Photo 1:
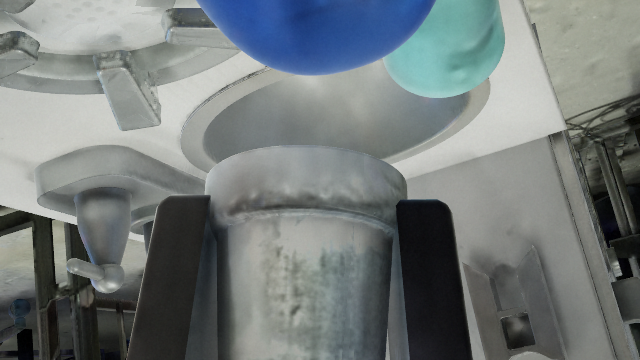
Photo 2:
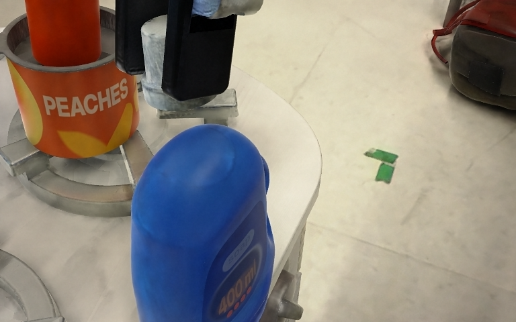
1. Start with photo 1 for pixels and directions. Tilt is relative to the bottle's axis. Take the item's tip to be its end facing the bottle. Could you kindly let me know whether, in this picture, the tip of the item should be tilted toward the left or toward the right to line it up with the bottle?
The tip should be tilted toward the left.
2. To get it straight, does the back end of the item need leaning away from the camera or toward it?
Away from the camera
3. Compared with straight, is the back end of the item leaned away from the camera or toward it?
Toward the camera
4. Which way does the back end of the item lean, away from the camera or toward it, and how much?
Toward the camera, 4 degrees.
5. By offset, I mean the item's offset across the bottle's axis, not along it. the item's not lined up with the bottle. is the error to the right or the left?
to the left
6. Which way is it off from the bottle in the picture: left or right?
Left
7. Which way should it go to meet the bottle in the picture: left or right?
Right
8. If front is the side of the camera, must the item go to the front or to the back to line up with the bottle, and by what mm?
To the front, 1 mm.
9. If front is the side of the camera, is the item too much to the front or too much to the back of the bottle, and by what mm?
Too much to the back, 1 mm.
